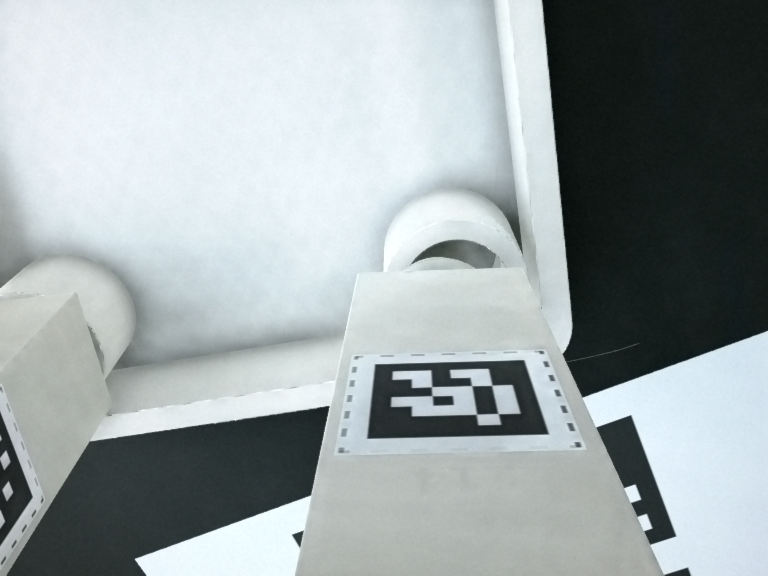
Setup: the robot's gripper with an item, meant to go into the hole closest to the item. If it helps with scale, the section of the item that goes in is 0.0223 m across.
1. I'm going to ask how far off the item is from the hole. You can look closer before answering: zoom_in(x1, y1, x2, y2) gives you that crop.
zoom_in(180, 156, 600, 576)
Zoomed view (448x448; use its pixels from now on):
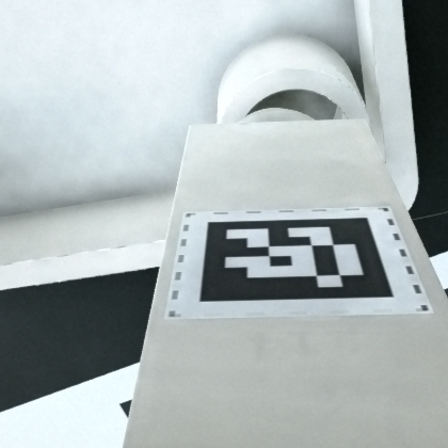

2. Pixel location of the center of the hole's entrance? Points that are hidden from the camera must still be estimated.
(294, 144)

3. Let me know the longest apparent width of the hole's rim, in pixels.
115

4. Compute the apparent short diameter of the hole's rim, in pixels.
105

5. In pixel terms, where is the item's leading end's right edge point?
(322, 145)

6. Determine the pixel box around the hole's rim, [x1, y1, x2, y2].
[236, 89, 351, 196]

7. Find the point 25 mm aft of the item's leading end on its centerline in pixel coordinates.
(278, 200)

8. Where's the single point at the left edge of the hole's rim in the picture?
(236, 153)

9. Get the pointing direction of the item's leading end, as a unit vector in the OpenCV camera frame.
[0.03, -0.32, 0.95]

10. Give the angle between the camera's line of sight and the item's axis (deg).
20

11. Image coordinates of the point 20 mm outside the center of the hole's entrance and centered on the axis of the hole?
(302, 186)

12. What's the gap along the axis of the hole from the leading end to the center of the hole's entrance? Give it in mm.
4.3 mm

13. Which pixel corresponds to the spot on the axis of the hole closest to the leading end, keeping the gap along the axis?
(295, 152)

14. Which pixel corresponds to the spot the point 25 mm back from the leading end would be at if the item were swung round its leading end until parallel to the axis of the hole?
(281, 210)

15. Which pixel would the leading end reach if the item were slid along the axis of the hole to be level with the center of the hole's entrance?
(272, 144)

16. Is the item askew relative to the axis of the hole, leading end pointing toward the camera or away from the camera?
Away

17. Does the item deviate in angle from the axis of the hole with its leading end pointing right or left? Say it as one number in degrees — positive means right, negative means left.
0
